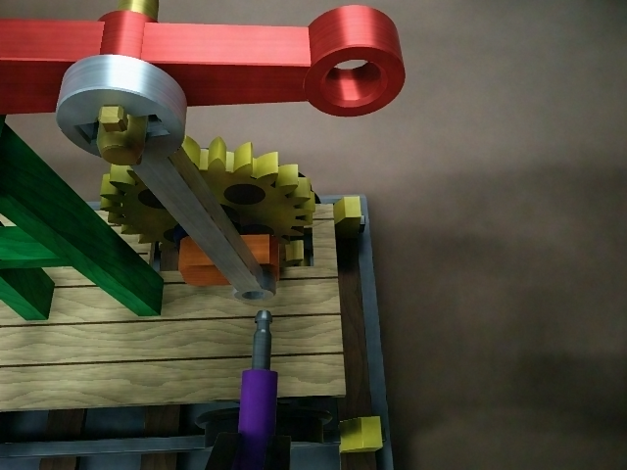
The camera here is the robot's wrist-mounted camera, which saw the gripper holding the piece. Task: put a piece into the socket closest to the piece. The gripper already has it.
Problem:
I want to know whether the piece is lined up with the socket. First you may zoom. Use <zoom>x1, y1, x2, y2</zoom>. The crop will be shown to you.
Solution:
<zoom>190, 240, 340, 390</zoom>
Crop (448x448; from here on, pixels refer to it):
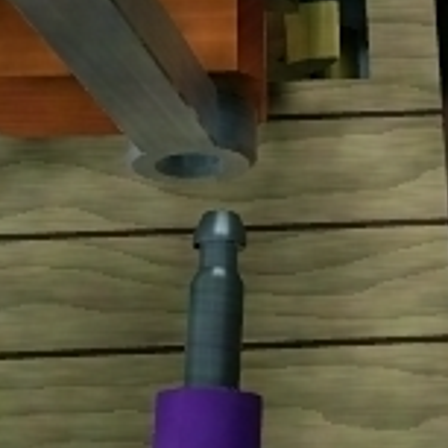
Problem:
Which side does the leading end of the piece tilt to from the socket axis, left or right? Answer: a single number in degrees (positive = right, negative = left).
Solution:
+4
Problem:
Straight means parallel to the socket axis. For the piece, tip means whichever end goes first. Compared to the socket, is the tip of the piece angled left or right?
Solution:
Right.
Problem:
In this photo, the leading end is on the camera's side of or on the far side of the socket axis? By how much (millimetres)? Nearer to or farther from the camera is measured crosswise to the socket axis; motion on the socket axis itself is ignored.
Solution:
camera's side, 1.7 mm
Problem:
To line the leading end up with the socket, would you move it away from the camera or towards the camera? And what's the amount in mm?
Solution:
away, 1.7 mm
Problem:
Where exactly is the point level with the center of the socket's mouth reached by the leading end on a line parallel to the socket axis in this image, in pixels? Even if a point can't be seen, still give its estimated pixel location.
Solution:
(221, 160)
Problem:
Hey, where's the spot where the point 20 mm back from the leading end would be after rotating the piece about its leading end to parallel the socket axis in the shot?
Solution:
(222, 396)
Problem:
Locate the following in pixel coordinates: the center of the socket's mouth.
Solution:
(191, 165)
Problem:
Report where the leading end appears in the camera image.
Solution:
(221, 214)
